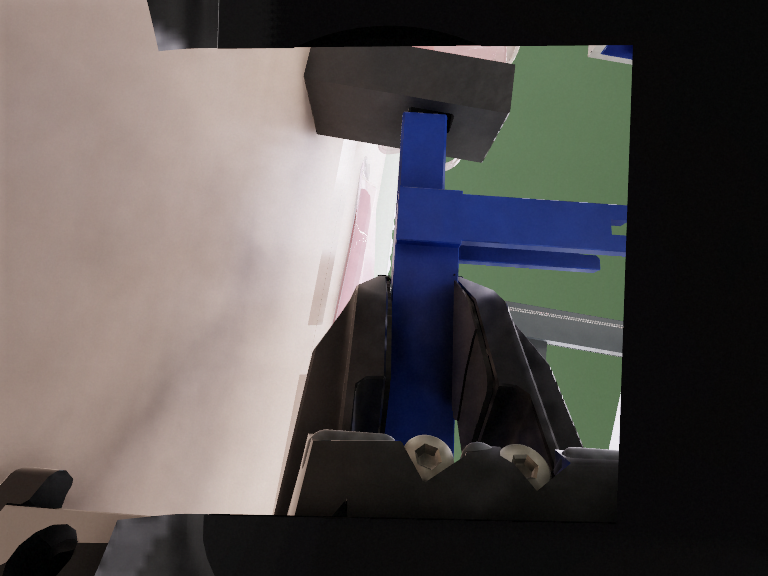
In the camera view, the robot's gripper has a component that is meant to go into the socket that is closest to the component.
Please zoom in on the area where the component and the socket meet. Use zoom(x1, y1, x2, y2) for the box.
zoom(290, 30, 540, 280)
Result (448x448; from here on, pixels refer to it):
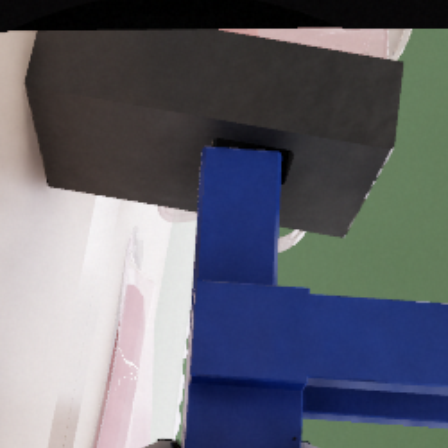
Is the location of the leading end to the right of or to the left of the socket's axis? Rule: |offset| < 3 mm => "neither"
neither
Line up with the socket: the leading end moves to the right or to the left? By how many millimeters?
right, 2.3 mm
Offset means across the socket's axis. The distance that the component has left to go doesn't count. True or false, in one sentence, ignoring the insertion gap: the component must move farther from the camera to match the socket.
True, it must move farther from the camera.
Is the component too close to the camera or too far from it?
Too close
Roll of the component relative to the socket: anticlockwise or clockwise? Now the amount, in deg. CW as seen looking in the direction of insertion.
anticlockwise, 1.7 degrees
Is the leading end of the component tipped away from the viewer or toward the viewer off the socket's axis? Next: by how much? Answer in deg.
away, 1.0 degrees
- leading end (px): (239, 163)
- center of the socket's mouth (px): (249, 162)
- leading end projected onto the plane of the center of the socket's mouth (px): (241, 150)
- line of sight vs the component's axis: 52.6 degrees
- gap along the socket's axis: 3.5 mm
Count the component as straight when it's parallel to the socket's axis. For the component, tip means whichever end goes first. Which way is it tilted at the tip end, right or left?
left
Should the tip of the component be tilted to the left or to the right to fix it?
The tip should be tilted to the right.
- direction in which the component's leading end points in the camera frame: [0.07, -0.97, 0.23]
